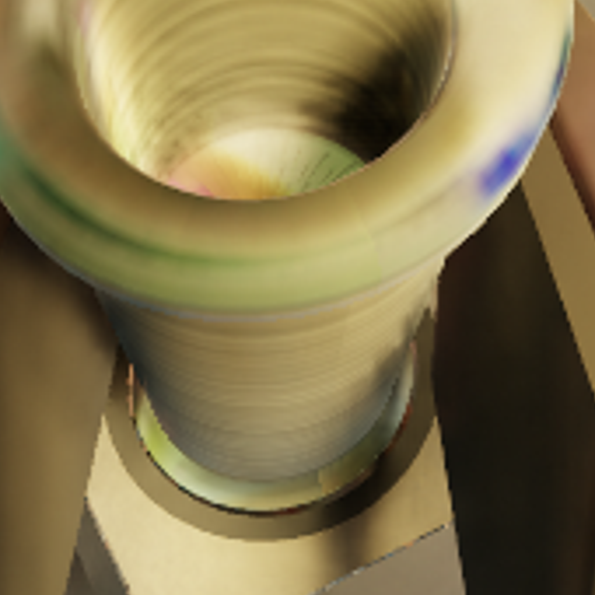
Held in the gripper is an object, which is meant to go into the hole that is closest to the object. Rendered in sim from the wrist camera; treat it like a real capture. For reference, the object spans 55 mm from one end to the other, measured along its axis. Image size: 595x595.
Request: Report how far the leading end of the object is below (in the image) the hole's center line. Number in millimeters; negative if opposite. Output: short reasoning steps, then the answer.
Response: Leading end at (271, 375), hole at (274, 377)
Gap along the axis ≈ 4.5 mm
Pushed straight in, it lands at (268, 377)
Its miss has a component of 0.6 px down in the image
Scale that way ≈ 13.25 px/mm
Offset = 0.6 / 13.25 = 0.0 mm
Final answer: 0.0
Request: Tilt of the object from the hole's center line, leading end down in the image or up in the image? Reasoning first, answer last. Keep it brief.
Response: Leading end at (271, 375)
50 mm back along its center line: (230, 126)
If it were straight, that would be at (359, 311)
The difference has a component of 187.2 px up in the image
At about 28.31 px/mm, that's 187.2 / 28.31 = 6.6 mm
Its rear end leans asin(6.6 / 50) = 8° that way, so its leading end points down in the image
Final answer: Down
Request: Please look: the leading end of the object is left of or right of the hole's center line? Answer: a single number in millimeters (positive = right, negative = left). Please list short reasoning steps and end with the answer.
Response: Leading end at (271, 375), hole at (274, 377)
Gap along the axis ≈ 4.5 mm
Pushed straight in, it lands at (268, 377)
Its miss has a component of 6.3 px left
Scale that way ≈ 13.14 px/mm
Offset = 6.3 / 13.14 = 0.5 mm
Final answer: -0.5
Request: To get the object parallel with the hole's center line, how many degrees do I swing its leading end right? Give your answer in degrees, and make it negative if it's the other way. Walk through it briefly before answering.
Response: Leading end at (271, 375)
50 mm back along its center line: (230, 126)
If it were straight, that would be at (359, 311)
The difference has a component of 126.9 px left
At about 28.62 px/mm, that's 126.9 / 28.62 = 4.4 mm
Its rear end leans asin(4.4 / 50) = 5° that way, so its leading end points right
Final answer: -5
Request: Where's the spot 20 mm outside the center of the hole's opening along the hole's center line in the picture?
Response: (294, 363)
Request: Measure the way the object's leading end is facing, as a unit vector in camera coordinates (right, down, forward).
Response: [0.03, 0.29, 0.96]
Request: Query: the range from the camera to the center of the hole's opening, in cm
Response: 9.9 cm
